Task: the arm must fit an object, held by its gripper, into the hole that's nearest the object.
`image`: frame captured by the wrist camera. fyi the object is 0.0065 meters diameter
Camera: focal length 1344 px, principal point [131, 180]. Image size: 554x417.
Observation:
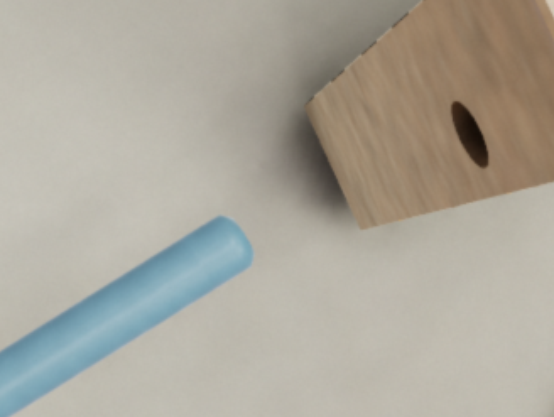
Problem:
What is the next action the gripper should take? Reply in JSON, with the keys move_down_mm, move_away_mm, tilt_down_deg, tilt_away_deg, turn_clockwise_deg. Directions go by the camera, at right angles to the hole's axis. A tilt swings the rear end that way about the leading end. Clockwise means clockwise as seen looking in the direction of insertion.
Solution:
{"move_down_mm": 0.0, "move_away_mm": 6.8, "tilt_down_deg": -8, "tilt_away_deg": 1, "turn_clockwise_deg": 0}
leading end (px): [242, 236]
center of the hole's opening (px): [469, 134]
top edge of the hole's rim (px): [454, 101]
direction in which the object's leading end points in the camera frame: [0.85, -0.52, 0.09]
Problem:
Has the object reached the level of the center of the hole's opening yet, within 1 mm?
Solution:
no
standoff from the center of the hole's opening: 29.3 mm
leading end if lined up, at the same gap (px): [235, 239]
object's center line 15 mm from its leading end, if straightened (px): [114, 293]
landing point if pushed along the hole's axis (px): [487, 126]
